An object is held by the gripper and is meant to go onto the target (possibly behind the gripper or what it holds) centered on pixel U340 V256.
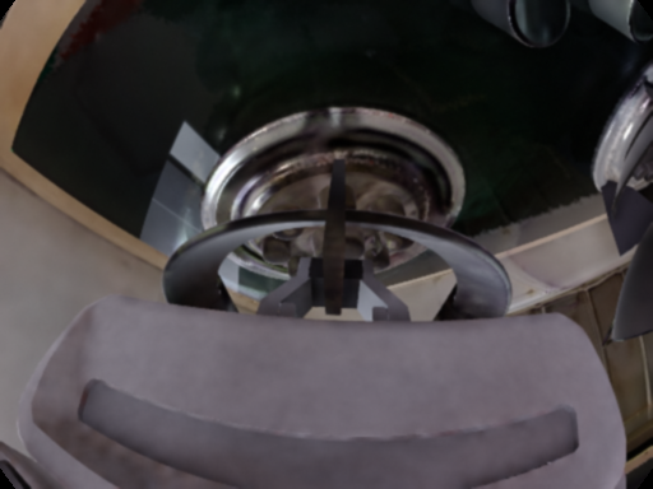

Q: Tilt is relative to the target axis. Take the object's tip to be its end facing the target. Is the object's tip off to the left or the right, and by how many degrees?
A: The right, 7.8°

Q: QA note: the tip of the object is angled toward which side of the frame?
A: Right

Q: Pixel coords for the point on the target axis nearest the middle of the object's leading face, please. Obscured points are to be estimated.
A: [343, 280]

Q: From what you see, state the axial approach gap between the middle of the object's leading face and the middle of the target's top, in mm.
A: 22.0 mm

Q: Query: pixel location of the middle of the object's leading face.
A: [337, 281]

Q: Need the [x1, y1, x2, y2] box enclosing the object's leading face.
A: [203, 152, 471, 332]

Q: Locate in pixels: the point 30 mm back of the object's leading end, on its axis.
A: [335, 316]

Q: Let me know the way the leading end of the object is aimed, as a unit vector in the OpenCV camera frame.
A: [0.06, -0.77, 0.63]

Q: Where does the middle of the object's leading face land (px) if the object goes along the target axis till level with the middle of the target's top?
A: [334, 256]

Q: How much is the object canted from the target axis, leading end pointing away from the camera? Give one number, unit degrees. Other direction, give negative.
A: 9.0

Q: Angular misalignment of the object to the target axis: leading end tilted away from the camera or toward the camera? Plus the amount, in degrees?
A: Away, 9.0°

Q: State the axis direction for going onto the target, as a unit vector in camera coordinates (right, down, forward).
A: [-0.09, -0.85, 0.51]

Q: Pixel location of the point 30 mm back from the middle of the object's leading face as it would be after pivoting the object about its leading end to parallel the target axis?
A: [341, 317]
